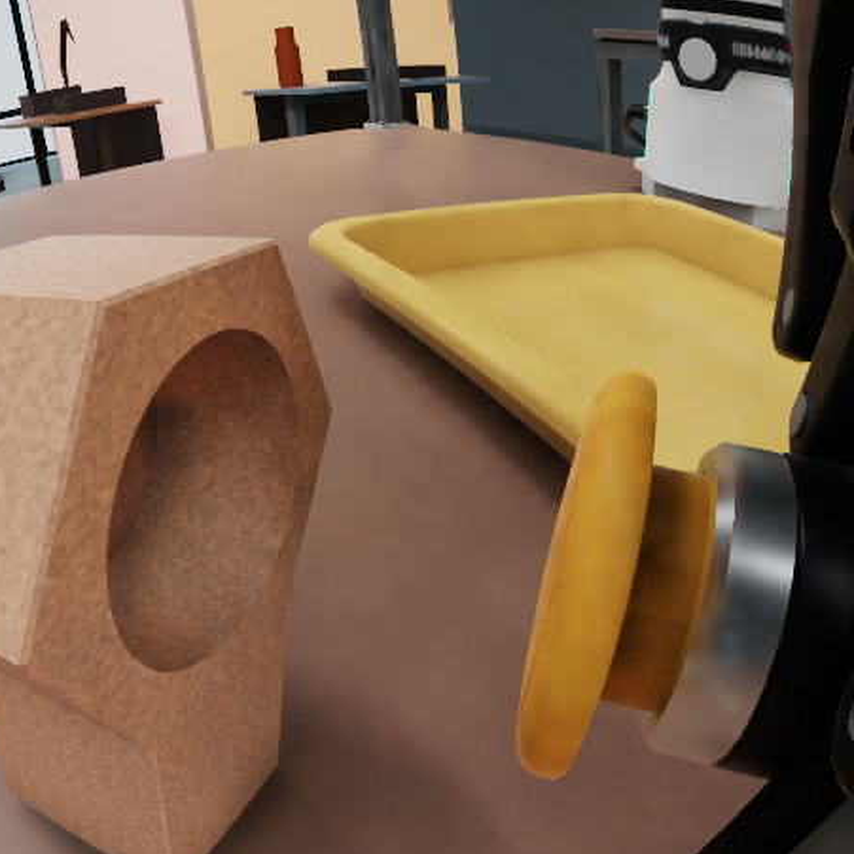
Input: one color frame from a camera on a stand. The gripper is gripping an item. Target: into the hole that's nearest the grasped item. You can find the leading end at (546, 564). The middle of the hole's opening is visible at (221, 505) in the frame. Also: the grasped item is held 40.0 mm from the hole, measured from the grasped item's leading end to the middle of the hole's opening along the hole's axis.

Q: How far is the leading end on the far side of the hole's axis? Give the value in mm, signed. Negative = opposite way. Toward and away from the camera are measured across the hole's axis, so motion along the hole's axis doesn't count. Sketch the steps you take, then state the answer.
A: Leading end at (546, 564), hole at (221, 505)
Gap along the axis ≈ 40.0 mm
Pushed straight in, it lands at (208, 479)
Its miss has a component of 18.7 px to the near side
Scale that way ≈ 3.99 px/mm
Offset = 18.7 / 3.99 = 4.7 mm
Final answer: -4.7
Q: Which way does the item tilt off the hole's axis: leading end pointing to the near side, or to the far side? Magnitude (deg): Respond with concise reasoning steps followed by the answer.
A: If it were straight, the item would be seen about 88° from end-on
It's seen about 87° from end-on
Its back end leans 88 - 87 = 1° to the near side, so its leading end points to the far side
Final answer: 1 degree to the far side
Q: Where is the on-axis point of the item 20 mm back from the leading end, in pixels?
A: (732, 606)
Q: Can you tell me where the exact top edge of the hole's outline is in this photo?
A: (263, 337)
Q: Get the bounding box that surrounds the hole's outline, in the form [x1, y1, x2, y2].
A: [107, 328, 299, 671]
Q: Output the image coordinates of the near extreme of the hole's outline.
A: (117, 481)
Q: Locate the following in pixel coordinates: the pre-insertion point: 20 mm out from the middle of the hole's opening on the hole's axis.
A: (370, 545)
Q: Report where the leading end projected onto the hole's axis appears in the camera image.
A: (541, 590)
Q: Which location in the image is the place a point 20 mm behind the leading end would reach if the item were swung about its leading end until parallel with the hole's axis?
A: (731, 610)
